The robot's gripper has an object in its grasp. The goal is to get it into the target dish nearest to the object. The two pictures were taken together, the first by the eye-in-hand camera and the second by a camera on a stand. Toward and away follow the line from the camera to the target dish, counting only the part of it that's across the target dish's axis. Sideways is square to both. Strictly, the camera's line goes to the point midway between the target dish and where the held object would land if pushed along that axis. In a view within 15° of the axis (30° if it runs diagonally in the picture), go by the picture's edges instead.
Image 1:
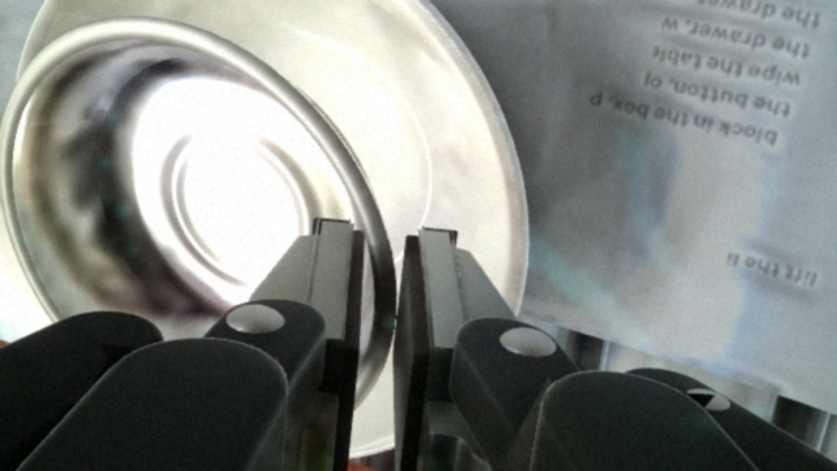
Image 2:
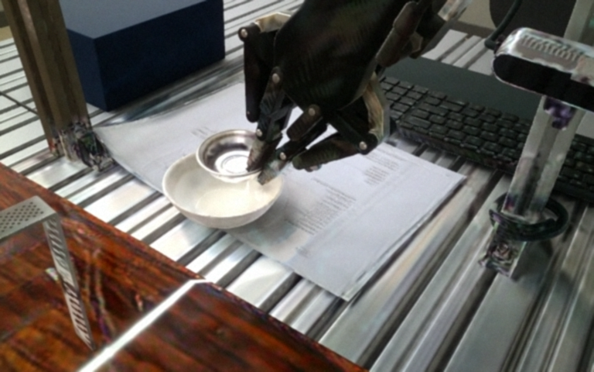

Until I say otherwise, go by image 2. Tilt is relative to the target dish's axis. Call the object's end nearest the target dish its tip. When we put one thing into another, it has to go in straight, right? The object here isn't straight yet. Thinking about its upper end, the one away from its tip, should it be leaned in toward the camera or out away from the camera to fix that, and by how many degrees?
Out away from the camera, 4 degrees.
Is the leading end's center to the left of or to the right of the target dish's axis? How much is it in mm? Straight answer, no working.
right, 12.1 mm
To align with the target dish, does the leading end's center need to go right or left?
left
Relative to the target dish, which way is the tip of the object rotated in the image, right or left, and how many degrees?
Right, 3 degrees
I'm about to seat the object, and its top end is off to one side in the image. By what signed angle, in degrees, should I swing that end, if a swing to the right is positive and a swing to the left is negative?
3°
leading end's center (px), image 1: (241, 208)
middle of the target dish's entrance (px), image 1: (241, 210)
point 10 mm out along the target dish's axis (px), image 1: (206, 230)
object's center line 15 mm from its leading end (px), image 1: (181, 250)
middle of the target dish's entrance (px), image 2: (223, 179)
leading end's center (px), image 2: (237, 165)
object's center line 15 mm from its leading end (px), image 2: (236, 151)
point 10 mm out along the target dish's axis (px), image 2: (223, 170)
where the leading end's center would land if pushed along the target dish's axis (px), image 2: (237, 179)
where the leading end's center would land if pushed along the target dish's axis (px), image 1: (290, 180)
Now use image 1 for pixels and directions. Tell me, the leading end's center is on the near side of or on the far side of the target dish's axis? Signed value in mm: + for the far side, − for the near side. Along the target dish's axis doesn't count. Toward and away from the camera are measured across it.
-12.1
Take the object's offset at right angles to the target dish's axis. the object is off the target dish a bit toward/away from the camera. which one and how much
toward, 12.1 mm
